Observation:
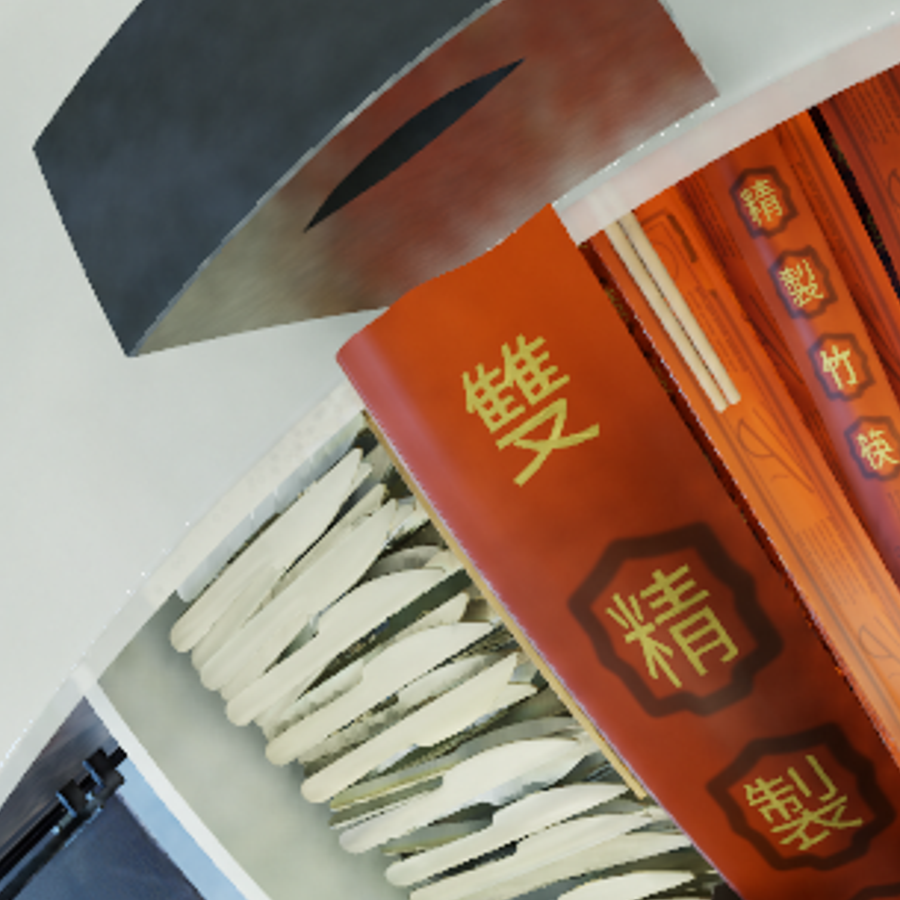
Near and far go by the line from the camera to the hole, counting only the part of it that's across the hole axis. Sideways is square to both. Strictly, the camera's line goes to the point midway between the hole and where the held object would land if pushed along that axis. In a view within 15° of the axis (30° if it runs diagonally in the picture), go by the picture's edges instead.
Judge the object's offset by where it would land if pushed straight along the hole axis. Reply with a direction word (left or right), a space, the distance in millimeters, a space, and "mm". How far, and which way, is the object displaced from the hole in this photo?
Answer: left 4.6 mm
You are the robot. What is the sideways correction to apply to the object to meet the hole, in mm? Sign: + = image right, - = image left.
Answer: +4.6 mm
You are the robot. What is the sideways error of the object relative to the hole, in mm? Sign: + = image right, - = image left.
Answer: -4.6 mm
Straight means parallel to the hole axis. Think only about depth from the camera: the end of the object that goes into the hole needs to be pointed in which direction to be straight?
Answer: Away from the camera
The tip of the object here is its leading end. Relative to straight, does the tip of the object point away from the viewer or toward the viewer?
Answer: toward
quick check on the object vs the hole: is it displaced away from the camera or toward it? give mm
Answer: toward the camera, 3.3 mm
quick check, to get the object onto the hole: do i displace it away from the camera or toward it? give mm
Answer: away from the camera, 3.3 mm
